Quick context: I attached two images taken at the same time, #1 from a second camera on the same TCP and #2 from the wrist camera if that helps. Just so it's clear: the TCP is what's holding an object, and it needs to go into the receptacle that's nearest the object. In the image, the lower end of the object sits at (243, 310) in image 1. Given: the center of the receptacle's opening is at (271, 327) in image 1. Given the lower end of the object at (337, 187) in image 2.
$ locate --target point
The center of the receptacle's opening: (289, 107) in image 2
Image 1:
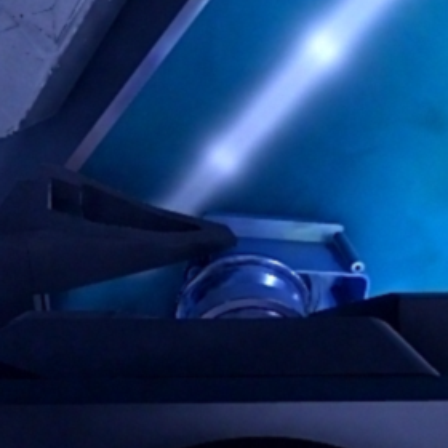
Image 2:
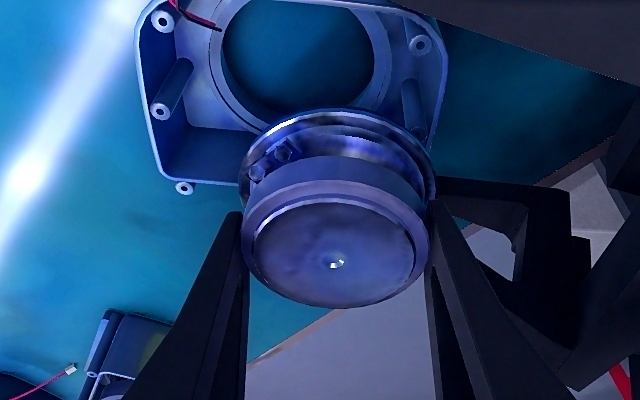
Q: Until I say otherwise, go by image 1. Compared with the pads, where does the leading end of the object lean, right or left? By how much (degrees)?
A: Can't tell exactly from this view: somewhere between 30° left and 5° right. A closer look or another angle would help.
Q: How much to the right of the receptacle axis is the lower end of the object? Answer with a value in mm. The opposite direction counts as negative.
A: -10.3
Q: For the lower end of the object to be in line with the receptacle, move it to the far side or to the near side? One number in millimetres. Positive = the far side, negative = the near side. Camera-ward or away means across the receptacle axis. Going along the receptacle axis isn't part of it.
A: +19.5
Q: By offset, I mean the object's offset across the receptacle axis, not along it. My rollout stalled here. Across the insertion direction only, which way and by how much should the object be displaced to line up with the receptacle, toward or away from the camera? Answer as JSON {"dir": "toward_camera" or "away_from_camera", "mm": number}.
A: {"dir": "away_from_camera", "mm": 19.5}
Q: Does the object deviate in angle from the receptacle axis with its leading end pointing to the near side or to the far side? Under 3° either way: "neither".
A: neither
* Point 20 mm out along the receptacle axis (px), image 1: (277, 359)
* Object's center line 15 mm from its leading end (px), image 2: (334, 227)
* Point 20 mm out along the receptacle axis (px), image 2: (281, 153)
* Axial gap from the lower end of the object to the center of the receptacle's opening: 11.7 mm
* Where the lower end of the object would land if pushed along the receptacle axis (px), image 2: (338, 161)
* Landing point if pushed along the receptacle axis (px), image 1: (242, 294)
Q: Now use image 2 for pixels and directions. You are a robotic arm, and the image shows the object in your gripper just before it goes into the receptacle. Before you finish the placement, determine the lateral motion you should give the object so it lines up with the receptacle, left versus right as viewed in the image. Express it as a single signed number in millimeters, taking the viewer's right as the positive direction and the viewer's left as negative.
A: -15.0 mm
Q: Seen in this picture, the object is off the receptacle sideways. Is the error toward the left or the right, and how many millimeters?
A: Toward the right, 15.0 mm
